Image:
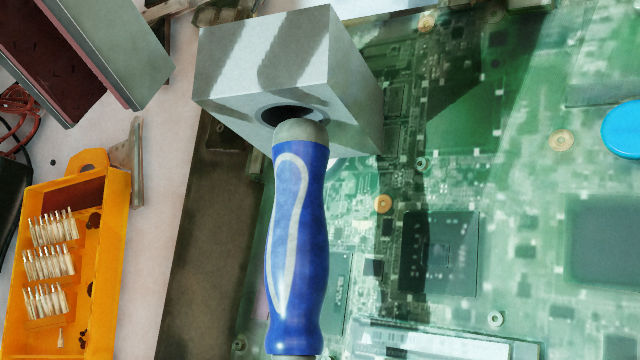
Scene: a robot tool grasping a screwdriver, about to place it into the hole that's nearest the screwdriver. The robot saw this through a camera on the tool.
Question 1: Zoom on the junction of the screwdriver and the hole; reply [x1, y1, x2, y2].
[170, 70, 430, 330]
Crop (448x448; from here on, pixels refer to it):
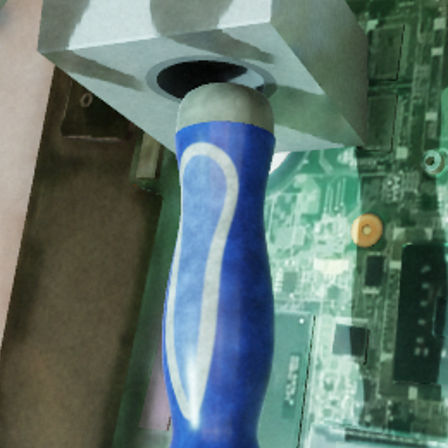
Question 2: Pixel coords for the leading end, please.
(226, 90)
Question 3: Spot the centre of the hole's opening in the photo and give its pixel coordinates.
(211, 83)
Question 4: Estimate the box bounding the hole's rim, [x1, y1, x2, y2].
[156, 60, 266, 104]
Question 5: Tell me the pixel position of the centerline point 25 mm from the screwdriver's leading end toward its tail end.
(223, 193)
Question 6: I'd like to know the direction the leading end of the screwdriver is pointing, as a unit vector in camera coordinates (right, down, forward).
[0.02, -0.95, 0.30]
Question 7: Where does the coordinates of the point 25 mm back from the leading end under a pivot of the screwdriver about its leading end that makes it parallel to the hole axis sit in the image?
(221, 193)
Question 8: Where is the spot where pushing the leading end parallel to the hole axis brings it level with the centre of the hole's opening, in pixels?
(227, 87)
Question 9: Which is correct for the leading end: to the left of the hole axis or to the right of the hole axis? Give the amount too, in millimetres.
4 mm right
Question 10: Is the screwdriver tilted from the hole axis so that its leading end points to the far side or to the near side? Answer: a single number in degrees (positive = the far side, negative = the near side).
+0.4
